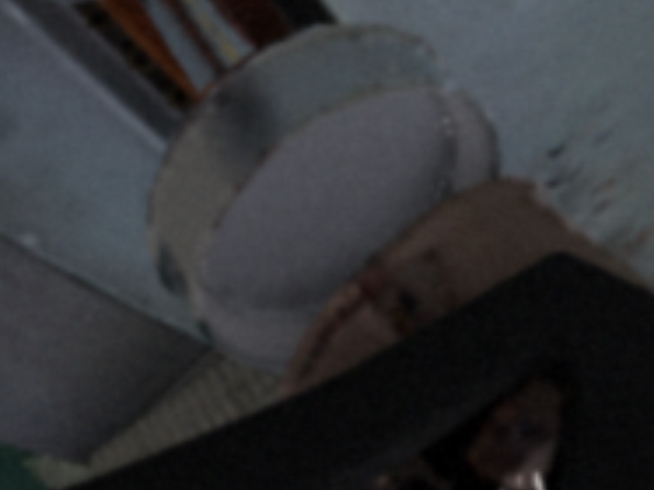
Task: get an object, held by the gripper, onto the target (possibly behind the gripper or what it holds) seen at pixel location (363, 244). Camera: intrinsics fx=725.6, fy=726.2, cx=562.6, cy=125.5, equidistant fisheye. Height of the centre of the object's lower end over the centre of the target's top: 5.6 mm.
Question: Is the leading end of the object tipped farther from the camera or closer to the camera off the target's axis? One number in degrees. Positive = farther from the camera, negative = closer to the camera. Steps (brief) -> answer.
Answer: If it were straight, the object would be seen about 63° from end-on
It's seen about 69° from end-on
Its back end leans 69 - 63 = 6° farther from the camera, so its leading end points closer to the camera
=> -6
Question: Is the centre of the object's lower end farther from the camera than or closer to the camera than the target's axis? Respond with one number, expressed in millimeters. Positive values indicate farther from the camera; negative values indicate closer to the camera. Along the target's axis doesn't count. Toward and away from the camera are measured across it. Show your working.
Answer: Leading end at (424,316), target at (363,244)
Gap along the axis ≈ 5.6 mm
Pushed straight on, it lands at (403,293)
Its miss has a component of 62.8 px farther from the camera
Scale that way ≈ 3.56 px/mm
Offset = 62.8 / 3.56 = 17.6 mm
=> 17.6
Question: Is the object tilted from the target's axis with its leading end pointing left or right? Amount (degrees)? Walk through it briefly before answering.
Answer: Leading end at (424,316)
20 mm back along its center line: (514,406)
If it were straight, that would be at (508,406)
The difference has a component of 4.5 px right
At about 6.76 px/mm, that's 4.5 / 6.76 = 0.7 mm
Its back end leans asin(0.7 / 20) = 2° that way, so its leading end points left
=> left, 2°
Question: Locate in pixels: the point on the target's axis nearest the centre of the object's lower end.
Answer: (386,270)
